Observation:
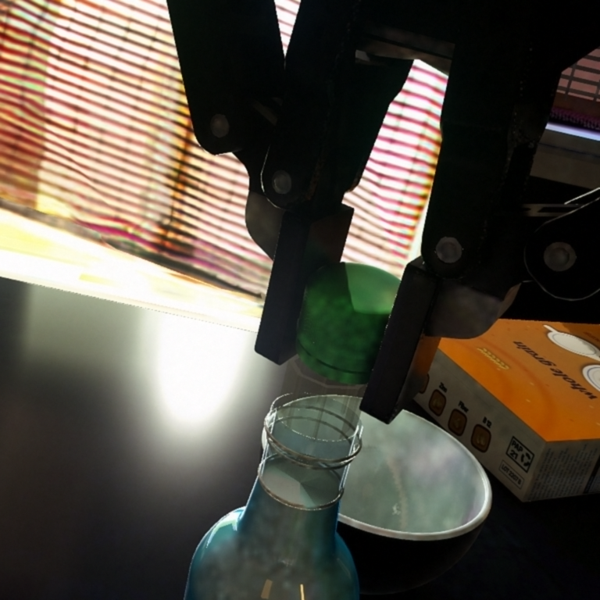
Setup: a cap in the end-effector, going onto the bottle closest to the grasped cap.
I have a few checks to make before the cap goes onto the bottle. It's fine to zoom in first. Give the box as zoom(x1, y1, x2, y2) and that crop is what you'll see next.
zoom(250, 260, 430, 440)
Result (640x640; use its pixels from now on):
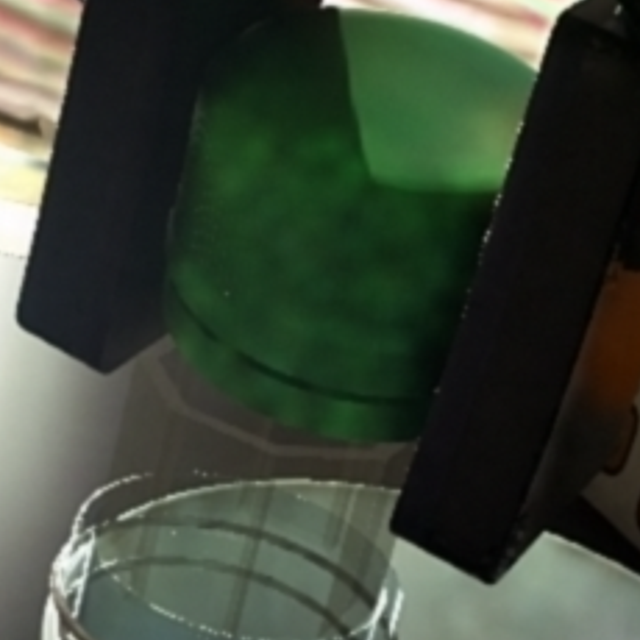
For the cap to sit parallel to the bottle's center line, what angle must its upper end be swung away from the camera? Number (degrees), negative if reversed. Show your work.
If it were straight, the cap would be seen about 68° from end-on
It's seen about 54° from end-on
Its upper end leans 68 - 54 = 14° closer to the camera, so its leading end points farther from the camera
Final answer: +14
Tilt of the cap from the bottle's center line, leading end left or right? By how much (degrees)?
Right, 1 deg
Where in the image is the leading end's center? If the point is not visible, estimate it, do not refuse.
(340, 324)
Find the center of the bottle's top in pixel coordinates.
(282, 388)
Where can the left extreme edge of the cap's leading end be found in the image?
(164, 280)
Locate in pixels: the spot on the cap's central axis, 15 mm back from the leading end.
(386, 142)
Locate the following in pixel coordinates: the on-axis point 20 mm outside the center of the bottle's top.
(351, 121)
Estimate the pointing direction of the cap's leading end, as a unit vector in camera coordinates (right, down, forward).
[-0.16, 0.84, 0.53]
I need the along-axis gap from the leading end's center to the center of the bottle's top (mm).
5.6 mm
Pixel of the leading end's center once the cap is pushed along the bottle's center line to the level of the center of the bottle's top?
(321, 396)
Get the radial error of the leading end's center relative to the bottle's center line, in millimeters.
2.8 mm
